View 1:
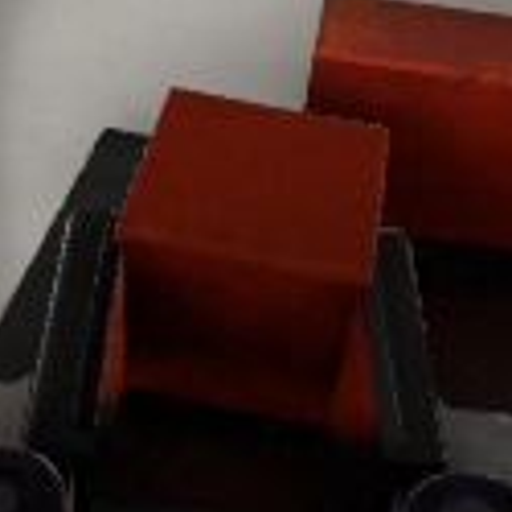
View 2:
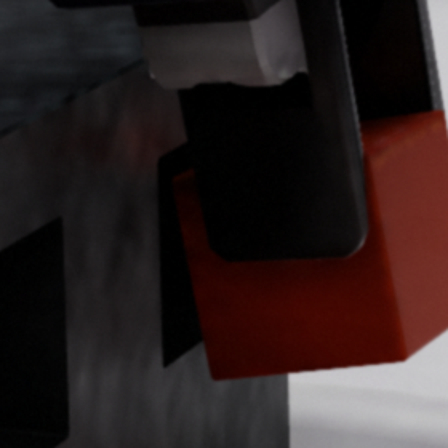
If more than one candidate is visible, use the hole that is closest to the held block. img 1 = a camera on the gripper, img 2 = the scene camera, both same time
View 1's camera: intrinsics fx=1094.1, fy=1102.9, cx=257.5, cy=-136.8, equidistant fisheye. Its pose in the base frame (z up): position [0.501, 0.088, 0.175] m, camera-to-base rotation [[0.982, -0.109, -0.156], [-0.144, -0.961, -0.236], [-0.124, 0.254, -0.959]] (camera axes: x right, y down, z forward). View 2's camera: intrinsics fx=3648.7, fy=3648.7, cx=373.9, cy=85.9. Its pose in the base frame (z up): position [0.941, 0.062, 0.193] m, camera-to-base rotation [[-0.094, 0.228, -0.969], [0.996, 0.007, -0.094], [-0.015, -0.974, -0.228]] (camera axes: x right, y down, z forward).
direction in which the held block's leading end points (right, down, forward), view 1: [-0.11, 0.89, 0.45]
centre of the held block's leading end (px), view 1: (239, 327)
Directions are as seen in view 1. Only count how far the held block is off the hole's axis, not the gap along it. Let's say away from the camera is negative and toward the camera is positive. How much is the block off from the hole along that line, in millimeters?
-2 mm
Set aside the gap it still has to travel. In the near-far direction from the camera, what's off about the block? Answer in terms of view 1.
It's too far from the camera.
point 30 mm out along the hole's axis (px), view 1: (242, 178)
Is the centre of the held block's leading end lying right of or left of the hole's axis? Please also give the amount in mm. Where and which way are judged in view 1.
right, 2 mm
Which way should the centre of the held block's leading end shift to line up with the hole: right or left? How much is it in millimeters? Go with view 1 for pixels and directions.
left, 2 mm
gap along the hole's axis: 5 mm
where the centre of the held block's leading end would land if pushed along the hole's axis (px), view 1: (235, 355)
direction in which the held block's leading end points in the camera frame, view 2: [-0.91, 0.12, 0.40]
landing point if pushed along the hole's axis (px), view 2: (198, 251)
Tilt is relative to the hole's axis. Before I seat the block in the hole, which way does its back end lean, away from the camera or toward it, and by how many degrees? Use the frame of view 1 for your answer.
Toward the camera, by 11 degrees.
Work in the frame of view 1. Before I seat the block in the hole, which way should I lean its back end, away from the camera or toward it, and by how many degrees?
Away from the camera, by 11 degrees.
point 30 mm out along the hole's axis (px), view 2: (411, 254)
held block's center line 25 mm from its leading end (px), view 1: (258, 197)
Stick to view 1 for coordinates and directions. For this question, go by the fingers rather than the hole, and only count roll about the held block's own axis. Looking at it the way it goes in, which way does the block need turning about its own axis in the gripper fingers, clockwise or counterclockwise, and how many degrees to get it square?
9° counterclockwise
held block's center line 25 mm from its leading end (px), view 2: (402, 235)
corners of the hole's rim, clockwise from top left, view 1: (137, 280), (337, 314), (321, 451), (87, 409)
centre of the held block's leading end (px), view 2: (233, 254)
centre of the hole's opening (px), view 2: (202, 236)
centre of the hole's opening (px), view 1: (221, 360)
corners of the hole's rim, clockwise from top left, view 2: (157, 158), (241, 109), (245, 309), (162, 369)
